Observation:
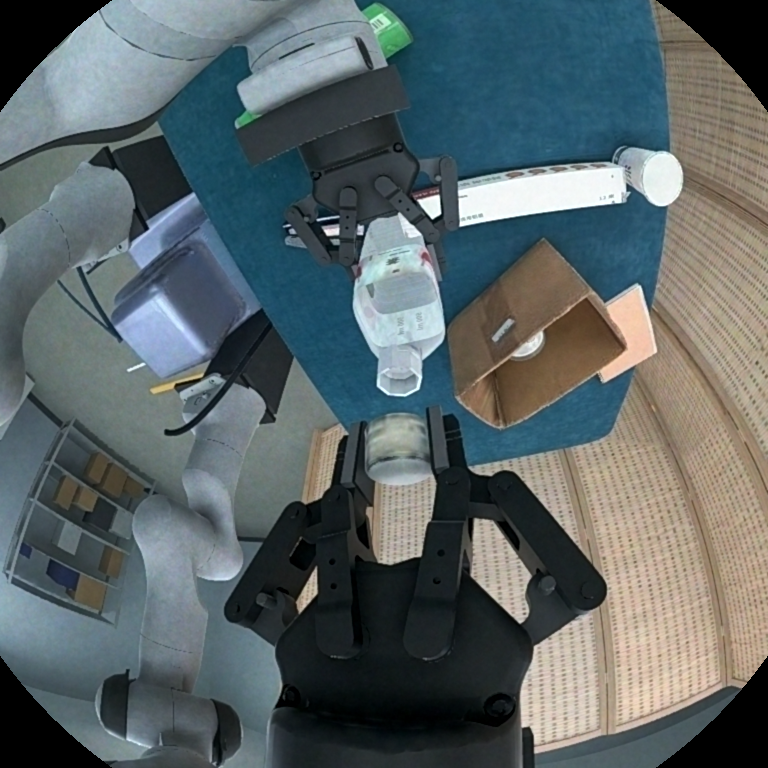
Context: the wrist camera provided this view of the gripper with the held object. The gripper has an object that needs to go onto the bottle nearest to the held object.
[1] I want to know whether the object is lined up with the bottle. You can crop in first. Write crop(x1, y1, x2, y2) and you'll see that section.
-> crop(280, 310, 460, 490)
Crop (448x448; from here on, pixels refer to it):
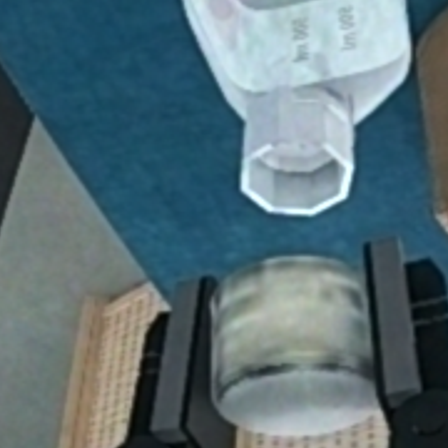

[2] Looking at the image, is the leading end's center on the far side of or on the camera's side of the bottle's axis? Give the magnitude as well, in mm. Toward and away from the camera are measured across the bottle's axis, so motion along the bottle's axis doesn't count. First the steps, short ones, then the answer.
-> Leading end at (295, 304), bottle at (296, 178)
Gap along the axis ≈ 38.9 mm
Pushed straight on, it lands at (295, 159)
Its miss has a component of 19.3 px towards the camera
Scale that way ≈ 3.08 px/mm
Offset = 19.3 / 3.08 = 6.3 mm
Final answer: camera's side, 6.3 mm

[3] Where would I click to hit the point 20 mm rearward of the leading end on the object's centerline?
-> (300, 398)

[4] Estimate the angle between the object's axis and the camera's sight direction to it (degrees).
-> 58°

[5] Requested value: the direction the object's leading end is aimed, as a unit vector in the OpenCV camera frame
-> [-0.02, -0.76, 0.65]

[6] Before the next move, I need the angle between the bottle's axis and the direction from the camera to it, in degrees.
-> 47°

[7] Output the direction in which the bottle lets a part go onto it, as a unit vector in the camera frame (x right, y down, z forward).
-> [0.03, -0.73, 0.68]

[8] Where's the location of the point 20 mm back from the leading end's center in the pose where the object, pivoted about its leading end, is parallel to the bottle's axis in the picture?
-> (295, 397)
